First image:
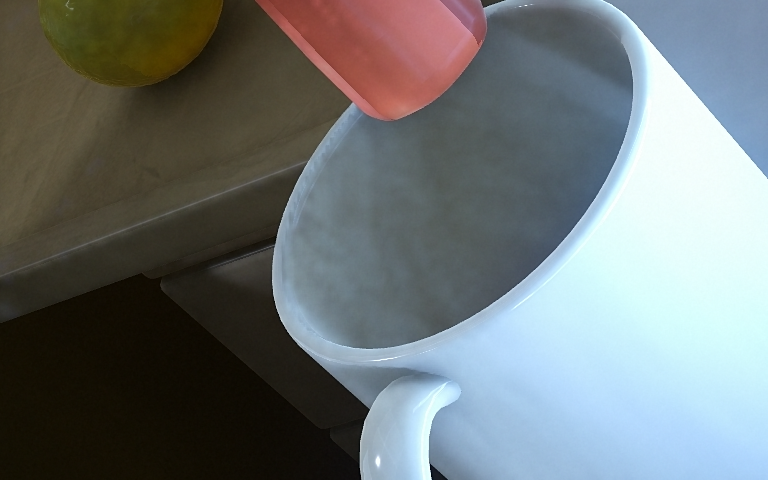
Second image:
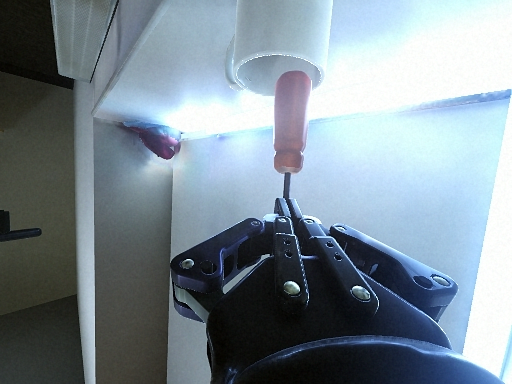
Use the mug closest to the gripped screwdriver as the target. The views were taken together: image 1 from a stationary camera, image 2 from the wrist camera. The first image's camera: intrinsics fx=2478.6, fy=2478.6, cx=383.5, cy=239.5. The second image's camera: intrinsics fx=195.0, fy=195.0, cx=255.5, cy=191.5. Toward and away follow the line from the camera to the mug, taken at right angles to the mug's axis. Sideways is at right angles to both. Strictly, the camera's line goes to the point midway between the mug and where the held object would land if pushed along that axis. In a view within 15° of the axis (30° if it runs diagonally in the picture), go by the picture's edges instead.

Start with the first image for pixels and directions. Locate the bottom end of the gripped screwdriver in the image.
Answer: (434, 66)
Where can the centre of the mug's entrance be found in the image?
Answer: (451, 169)
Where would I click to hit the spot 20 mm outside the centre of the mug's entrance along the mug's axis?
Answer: (390, 107)
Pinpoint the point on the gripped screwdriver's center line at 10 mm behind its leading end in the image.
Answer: (401, 33)
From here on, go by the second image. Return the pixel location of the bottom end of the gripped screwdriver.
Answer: (293, 80)
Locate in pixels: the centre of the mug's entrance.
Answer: (277, 80)
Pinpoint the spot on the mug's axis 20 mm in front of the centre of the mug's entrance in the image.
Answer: (276, 100)
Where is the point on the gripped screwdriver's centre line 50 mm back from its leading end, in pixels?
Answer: (290, 133)
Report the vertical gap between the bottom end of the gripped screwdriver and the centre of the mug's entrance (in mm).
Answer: 7.8 mm
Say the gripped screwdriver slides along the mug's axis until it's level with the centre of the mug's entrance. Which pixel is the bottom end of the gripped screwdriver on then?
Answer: (294, 72)
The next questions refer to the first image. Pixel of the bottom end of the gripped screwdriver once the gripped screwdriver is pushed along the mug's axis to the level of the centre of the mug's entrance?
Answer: (456, 90)
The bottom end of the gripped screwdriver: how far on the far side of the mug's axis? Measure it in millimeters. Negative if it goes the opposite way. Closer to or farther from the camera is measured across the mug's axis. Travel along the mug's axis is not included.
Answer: 19.4
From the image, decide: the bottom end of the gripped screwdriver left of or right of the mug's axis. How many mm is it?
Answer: Right, 11.7 mm
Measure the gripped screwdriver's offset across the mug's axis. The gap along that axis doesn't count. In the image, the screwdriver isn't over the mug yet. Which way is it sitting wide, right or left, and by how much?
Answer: Right, 11.7 mm
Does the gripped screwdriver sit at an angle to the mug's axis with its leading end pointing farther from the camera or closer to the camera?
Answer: Closer
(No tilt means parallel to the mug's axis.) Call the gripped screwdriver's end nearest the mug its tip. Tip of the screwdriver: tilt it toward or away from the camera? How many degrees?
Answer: Away, 11°
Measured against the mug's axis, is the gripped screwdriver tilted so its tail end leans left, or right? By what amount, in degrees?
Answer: Left, 1°
